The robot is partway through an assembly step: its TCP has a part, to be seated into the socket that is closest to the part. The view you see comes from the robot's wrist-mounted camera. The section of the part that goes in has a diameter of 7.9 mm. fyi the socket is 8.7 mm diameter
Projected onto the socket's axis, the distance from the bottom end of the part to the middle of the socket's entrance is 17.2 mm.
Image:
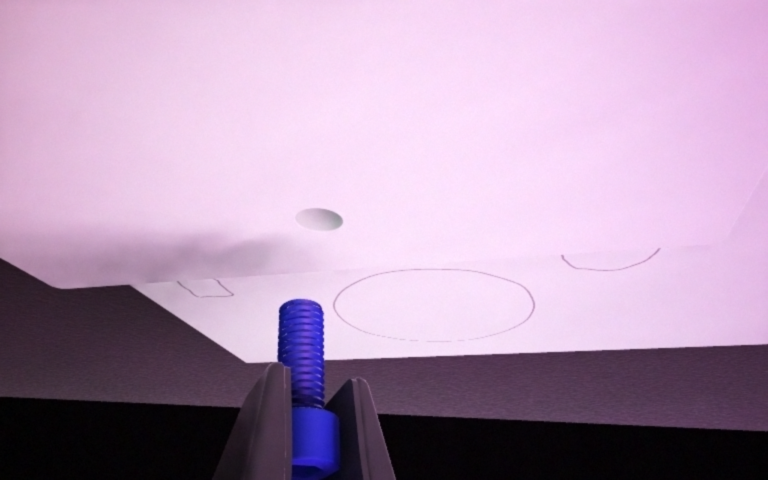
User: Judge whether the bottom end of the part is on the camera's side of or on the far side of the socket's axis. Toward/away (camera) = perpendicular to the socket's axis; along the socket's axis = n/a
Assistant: far side

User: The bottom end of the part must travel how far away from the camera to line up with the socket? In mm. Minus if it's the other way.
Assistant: -2.2

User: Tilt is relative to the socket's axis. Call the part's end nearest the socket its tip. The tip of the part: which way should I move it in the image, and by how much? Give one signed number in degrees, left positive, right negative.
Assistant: -4°

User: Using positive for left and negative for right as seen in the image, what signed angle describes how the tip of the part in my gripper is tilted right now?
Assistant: 4°

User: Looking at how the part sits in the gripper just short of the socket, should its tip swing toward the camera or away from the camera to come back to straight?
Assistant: Its tip should swing 9° toward the camera.

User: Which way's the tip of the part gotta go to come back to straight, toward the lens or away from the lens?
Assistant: Toward

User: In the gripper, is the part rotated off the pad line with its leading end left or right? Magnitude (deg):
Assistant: 2° left

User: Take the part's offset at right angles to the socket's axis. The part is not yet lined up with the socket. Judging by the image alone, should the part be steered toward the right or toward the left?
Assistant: Toward the right
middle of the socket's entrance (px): (319, 220)
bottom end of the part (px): (301, 310)
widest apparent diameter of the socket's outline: 46 px
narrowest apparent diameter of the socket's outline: 22 px
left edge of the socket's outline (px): (295, 218)
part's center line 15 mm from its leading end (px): (300, 390)
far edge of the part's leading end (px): (300, 321)
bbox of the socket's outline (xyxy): [295, 209, 342, 231]
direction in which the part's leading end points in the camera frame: [-0.07, -0.81, 0.59]
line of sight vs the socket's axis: 61°
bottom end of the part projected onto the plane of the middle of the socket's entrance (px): (309, 225)
